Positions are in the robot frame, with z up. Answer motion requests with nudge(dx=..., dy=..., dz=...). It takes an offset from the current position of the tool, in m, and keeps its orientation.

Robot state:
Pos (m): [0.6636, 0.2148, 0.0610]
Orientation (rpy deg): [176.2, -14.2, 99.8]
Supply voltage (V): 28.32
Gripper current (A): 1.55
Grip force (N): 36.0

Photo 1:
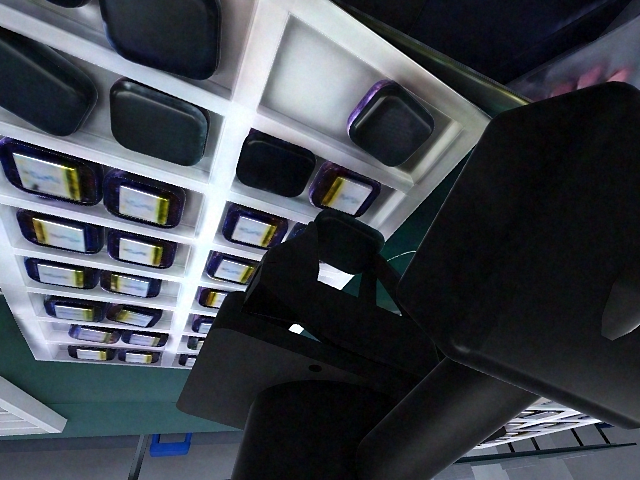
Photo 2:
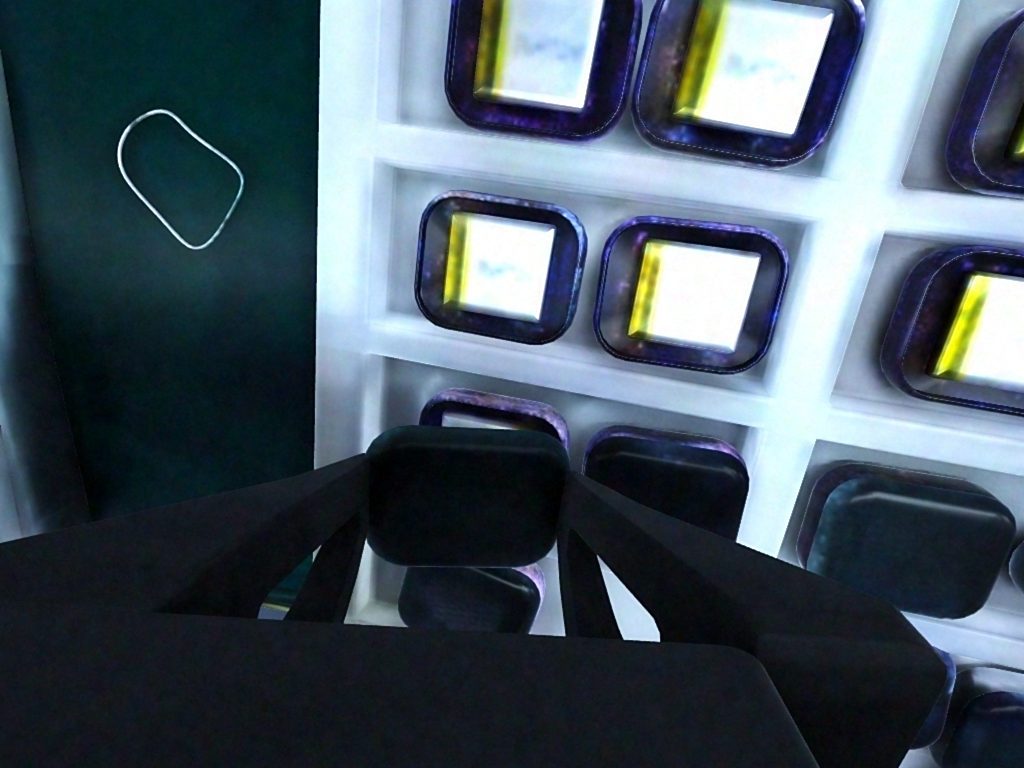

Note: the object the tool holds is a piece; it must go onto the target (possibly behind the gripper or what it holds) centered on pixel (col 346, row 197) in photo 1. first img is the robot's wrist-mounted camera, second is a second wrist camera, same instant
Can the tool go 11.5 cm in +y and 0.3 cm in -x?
nudge(dx=-0.0030, dy=0.1150, dz=0.0000)
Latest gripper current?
1.55 A
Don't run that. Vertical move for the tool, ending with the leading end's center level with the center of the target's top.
nudge(dx=0.0000, dy=0.0000, dz=-0.0383)
